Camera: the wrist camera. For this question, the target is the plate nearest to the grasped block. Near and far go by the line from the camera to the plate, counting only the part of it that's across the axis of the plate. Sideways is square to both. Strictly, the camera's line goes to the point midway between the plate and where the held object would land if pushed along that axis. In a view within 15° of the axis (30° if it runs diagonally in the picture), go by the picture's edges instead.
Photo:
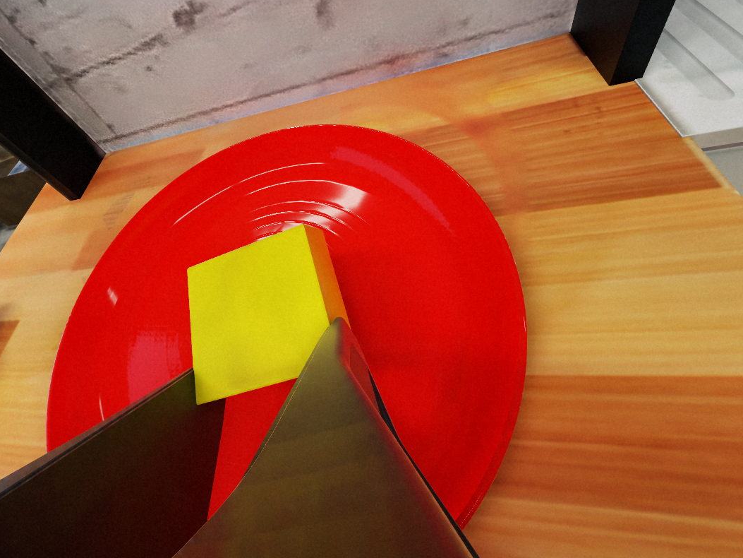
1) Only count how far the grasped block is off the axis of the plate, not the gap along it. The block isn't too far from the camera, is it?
No, it isn't.

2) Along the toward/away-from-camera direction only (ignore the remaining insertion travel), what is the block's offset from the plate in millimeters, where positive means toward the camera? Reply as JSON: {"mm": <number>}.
{"mm": 19}

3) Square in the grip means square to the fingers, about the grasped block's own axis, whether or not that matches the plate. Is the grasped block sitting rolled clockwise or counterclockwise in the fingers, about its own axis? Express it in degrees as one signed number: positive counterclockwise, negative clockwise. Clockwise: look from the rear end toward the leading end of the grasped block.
-1

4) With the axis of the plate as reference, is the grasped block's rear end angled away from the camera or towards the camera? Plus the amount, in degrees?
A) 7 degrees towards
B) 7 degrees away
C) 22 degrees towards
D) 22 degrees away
A

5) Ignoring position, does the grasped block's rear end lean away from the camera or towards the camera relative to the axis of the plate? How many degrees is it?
towards, 7 degrees

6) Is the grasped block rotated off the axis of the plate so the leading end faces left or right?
right
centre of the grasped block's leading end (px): [283, 298]
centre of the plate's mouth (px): [247, 285]
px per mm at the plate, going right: 2.6
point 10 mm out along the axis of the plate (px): [236, 274]
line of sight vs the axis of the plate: 38 degrees
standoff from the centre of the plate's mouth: 5 mm
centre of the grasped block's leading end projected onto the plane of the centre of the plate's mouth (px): [288, 304]
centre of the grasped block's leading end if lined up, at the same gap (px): [241, 279]
